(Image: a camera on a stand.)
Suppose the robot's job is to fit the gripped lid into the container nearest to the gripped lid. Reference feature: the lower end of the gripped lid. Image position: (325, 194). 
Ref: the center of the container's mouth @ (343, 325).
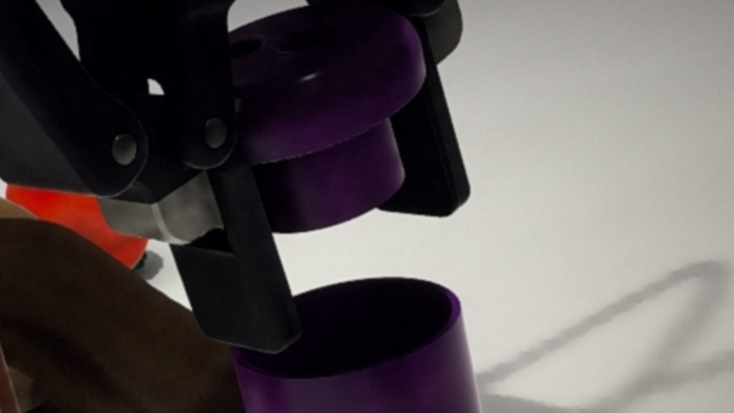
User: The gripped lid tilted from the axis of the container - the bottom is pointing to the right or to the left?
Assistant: Right
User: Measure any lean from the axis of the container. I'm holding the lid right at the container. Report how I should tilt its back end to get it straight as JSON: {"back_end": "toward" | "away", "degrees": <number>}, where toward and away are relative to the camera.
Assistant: {"back_end": "away", "degrees": 4.3}
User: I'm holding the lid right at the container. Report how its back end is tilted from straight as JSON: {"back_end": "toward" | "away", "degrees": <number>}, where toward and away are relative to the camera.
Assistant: {"back_end": "toward", "degrees": 4.3}
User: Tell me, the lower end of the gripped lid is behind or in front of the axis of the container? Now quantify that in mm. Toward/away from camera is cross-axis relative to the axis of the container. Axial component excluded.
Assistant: 2.1 mm behind
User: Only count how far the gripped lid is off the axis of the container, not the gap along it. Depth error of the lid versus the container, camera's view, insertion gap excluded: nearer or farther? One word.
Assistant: farther
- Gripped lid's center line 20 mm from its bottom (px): (294, 94)
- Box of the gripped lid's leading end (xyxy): [247, 156, 404, 233]
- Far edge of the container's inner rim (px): (335, 285)
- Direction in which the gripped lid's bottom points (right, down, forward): [0.34, 0.86, 0.39]
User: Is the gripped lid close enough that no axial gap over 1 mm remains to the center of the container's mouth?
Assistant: No
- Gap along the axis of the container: 25.0 mm
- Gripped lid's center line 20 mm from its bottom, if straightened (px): (301, 89)
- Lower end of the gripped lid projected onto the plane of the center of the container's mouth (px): (352, 318)
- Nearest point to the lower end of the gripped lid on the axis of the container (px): (315, 200)
